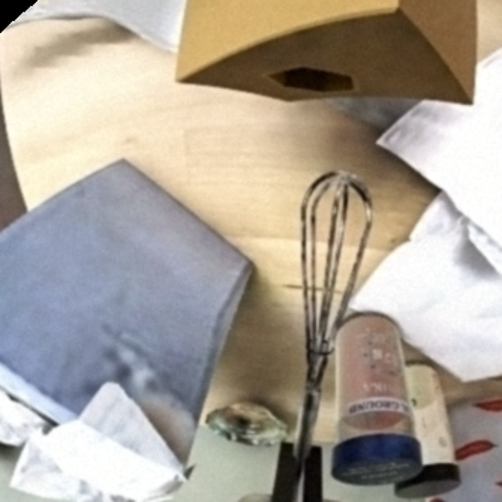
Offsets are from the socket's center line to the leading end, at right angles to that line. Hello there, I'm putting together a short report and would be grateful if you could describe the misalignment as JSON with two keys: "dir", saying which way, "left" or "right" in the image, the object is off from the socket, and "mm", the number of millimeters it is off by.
{"dir": "right", "mm": 9.8}

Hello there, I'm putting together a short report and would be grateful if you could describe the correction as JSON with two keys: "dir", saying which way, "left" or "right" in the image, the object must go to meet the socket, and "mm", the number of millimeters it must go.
{"dir": "left", "mm": 9.8}

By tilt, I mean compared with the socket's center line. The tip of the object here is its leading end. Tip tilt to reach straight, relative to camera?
3.8° toward the camera.

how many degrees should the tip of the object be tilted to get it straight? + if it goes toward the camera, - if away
+3.8°

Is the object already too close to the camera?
Yes
